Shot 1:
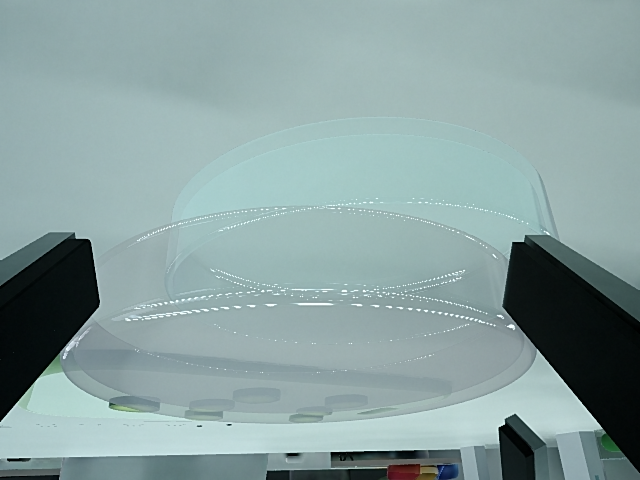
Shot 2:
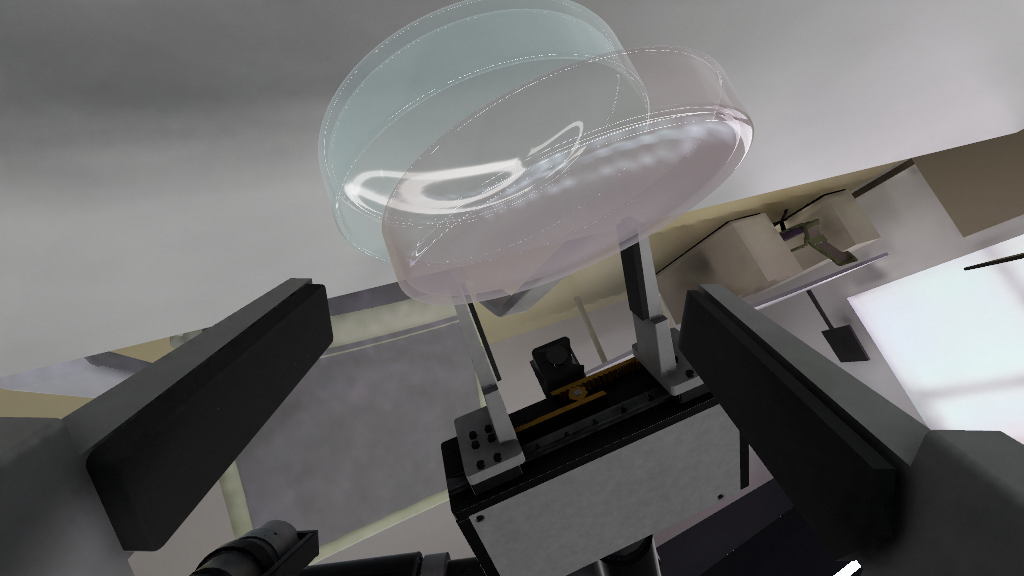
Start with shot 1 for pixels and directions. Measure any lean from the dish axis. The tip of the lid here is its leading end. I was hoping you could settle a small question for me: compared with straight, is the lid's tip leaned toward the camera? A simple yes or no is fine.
No
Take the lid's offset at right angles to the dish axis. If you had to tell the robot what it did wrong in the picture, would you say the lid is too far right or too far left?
I'd say it's too far left.
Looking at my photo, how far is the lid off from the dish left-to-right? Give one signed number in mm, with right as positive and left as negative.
-15.1 mm
